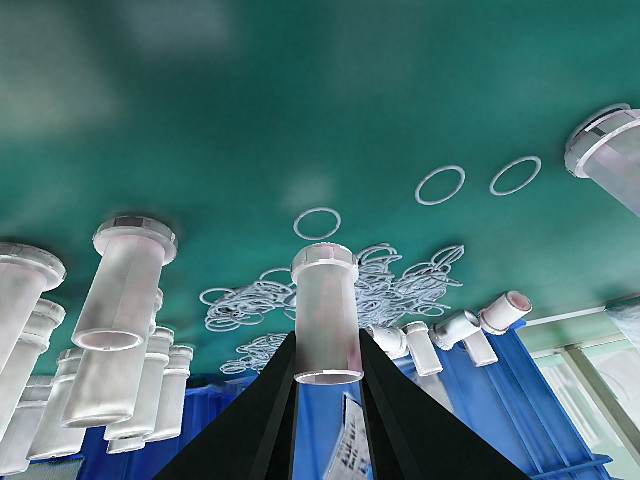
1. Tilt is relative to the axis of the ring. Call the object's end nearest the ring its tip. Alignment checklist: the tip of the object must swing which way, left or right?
left
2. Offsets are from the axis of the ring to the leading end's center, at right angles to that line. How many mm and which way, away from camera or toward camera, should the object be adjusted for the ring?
1.7 mm toward the camera.
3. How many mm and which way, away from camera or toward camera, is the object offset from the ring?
1.7 mm away from the camera.
